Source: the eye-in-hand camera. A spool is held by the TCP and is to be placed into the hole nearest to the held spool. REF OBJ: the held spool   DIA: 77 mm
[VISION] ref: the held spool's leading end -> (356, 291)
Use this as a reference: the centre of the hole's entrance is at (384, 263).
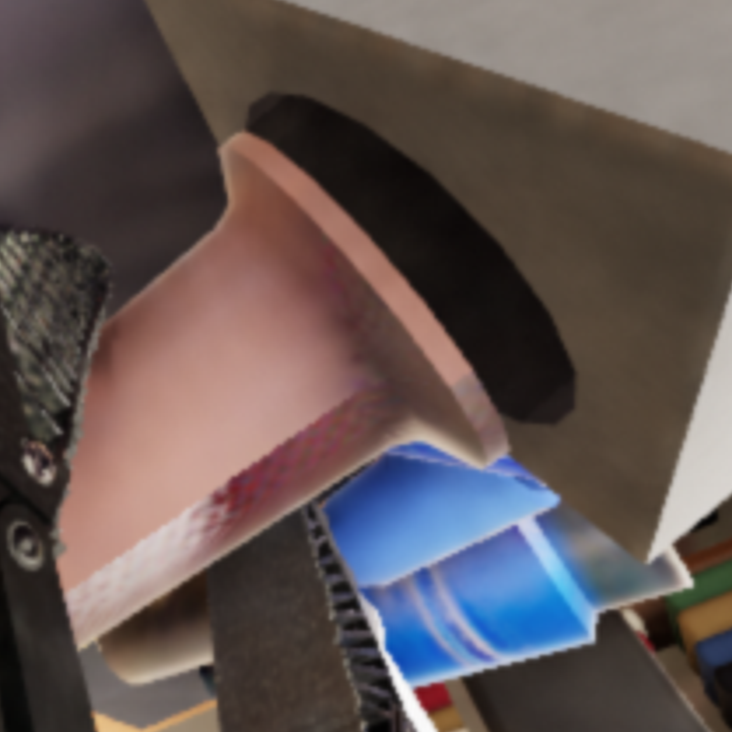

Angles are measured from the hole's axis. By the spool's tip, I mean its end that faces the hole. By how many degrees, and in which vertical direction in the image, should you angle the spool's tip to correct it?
4° up

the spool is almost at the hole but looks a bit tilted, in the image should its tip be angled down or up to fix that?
its tip should be angled up.

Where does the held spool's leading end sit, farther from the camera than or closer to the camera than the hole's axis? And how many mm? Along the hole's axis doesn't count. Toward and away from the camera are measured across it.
farther, 5.7 mm

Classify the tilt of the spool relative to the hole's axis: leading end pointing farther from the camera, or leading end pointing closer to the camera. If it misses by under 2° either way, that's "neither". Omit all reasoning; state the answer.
closer

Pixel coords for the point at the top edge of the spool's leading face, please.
(234, 144)

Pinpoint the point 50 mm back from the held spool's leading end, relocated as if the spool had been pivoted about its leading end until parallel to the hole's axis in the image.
(163, 454)

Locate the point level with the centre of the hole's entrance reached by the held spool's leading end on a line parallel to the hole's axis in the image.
(379, 271)

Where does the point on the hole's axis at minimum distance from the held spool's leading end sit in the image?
(360, 283)
